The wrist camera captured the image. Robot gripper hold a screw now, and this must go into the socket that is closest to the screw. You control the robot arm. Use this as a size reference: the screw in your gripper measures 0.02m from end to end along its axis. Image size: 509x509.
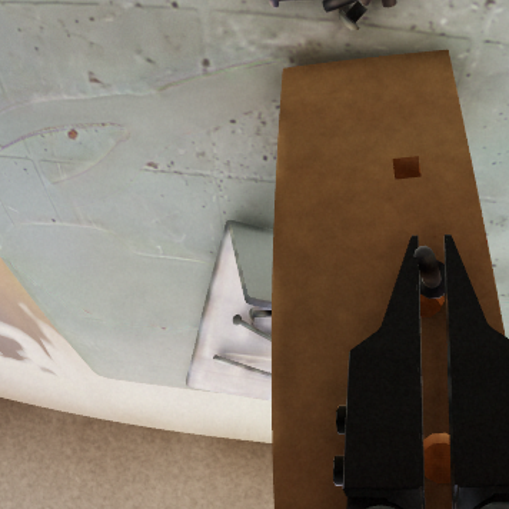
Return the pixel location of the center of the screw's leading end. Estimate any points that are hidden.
[432, 281]
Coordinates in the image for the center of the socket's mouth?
[421, 296]
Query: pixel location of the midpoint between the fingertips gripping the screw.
[430, 233]
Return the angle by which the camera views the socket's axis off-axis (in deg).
26°
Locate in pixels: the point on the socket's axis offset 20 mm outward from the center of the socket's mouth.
[418, 258]
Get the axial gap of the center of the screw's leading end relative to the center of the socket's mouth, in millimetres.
12.2 mm
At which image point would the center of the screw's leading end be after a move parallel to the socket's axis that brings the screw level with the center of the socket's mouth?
[433, 302]
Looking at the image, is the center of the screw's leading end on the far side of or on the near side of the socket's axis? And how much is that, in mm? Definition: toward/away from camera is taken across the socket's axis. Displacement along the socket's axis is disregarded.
near side, 2.0 mm
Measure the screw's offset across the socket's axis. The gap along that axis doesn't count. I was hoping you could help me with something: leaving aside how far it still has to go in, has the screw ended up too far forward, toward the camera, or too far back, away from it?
forward
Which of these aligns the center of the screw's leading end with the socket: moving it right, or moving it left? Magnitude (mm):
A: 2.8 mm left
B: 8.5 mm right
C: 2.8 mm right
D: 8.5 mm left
A
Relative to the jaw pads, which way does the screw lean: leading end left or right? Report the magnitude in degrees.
right, 1°
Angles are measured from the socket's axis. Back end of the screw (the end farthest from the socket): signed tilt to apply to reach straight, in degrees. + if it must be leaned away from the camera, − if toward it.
13°
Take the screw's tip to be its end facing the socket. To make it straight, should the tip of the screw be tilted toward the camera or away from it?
The tip should be tilted 13° toward the camera.
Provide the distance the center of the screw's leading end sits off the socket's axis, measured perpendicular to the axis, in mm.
3.5 mm
